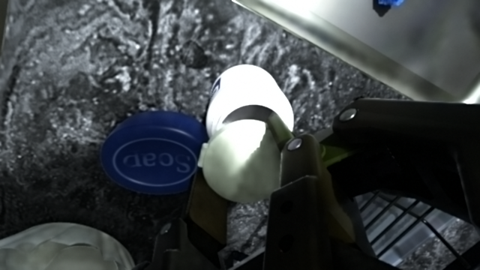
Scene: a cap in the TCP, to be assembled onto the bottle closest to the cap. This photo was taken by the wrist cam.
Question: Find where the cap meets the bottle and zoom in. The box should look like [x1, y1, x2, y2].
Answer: [150, 30, 350, 230]
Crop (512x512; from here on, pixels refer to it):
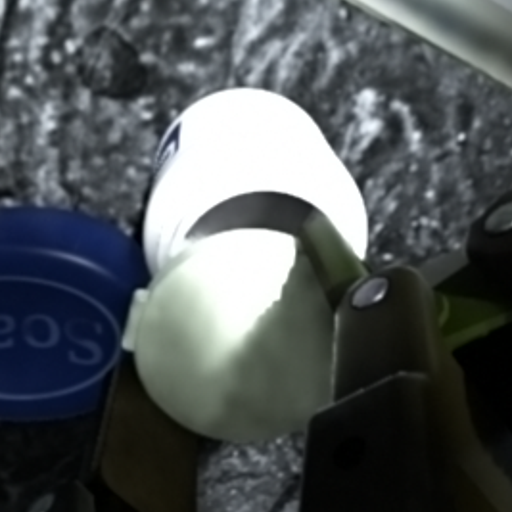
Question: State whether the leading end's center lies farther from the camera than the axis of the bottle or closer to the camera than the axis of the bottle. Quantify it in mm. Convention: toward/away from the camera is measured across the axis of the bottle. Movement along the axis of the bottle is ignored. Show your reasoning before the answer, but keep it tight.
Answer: Leading end at (247, 330), bottle at (261, 272)
Gap along the axis ≈ 4.0 mm
Pushed straight on, it lands at (245, 321)
Its miss has a component of 45.1 px farther from the camera
Scale that way ≈ 4.45 px/mm
Offset = 45.1 / 4.45 = 10.1 mm
Answer: farther, 10.1 mm
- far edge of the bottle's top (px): (275, 352)
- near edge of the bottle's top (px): (246, 182)
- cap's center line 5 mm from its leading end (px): (249, 344)
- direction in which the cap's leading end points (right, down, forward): [-0.05, -0.42, 0.90]
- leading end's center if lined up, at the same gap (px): (263, 281)
